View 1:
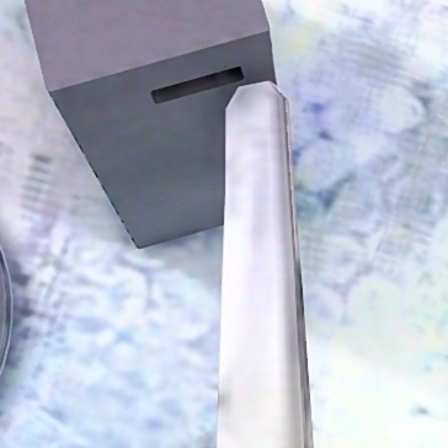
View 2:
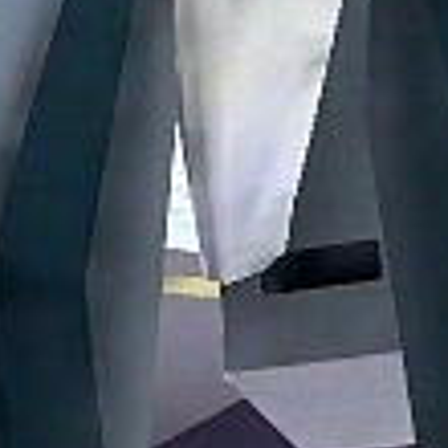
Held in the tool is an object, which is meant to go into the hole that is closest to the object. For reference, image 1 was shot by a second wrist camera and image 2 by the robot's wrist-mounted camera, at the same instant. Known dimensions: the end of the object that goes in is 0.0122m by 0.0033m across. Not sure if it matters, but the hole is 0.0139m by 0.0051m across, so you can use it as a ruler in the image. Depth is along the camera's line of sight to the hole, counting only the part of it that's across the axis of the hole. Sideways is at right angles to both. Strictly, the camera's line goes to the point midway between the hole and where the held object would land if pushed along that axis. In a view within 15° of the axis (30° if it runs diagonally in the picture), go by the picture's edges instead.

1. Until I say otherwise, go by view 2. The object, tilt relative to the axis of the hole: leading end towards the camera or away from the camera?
away
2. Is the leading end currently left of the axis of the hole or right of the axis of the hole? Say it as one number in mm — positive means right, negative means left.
-7
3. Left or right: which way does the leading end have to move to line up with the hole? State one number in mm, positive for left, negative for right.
-7
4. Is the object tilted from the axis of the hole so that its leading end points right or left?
left
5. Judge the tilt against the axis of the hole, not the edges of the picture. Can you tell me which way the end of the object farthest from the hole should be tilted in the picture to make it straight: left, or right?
Left
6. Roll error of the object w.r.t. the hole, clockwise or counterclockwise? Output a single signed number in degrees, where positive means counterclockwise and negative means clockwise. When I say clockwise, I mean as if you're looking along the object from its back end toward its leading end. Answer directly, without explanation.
20
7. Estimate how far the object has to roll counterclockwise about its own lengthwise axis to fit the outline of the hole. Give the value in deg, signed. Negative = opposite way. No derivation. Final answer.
-20
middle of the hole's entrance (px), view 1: [197, 85]
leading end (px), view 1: [256, 86]
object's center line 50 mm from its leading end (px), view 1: [263, 425]
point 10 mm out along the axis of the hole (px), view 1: [214, 146]
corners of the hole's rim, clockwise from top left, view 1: [149, 91], [241, 65], [244, 79], [154, 104]
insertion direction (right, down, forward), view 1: [-0.27, -0.91, 0.30]
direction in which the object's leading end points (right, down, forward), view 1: [-0.02, -0.95, 0.32]
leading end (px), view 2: [243, 267]
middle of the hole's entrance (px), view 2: [320, 267]
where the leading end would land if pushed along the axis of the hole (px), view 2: [248, 274]
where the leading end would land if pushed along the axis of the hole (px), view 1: [251, 71]
